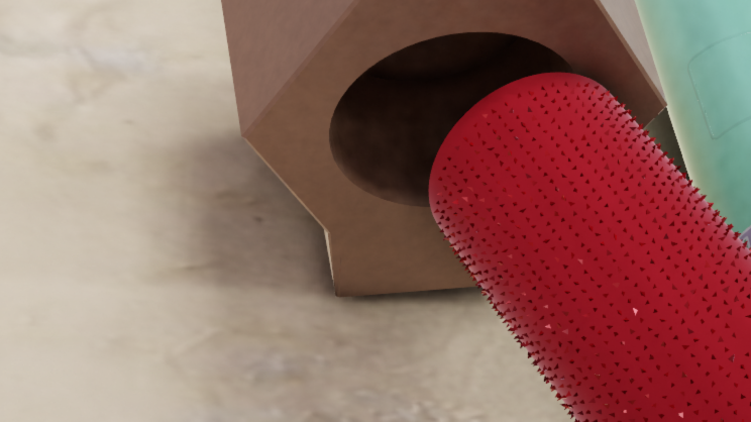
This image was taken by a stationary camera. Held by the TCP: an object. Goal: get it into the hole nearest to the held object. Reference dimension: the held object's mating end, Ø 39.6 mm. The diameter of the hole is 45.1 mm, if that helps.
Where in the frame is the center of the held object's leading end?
(525, 161)

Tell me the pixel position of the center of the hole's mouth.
(456, 123)

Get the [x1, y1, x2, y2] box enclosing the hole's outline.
[329, 32, 584, 206]

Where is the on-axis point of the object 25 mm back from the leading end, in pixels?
(590, 243)

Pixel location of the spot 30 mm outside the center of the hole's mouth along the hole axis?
(487, 255)

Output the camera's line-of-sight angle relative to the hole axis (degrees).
49

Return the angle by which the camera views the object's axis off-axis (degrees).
44

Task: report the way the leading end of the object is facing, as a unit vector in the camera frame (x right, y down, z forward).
[-0.34, -0.54, 0.77]

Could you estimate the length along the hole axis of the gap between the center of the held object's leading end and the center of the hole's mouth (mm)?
6.0

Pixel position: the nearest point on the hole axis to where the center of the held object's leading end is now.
(462, 148)

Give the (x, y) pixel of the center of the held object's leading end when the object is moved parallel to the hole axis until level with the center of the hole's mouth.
(518, 135)

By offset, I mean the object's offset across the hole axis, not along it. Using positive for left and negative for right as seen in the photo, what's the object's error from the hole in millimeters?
-10.0 mm

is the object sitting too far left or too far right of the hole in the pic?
too far right

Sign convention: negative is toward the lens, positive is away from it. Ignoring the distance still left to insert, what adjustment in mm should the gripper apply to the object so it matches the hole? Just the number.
-7.3

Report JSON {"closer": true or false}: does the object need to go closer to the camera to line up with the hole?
{"closer": true}

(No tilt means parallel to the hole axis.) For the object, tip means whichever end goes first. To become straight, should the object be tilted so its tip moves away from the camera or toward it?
It should be tilted so its tip moves toward the camera.

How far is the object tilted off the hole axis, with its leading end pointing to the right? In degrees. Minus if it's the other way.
-16

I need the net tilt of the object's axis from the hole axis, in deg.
19
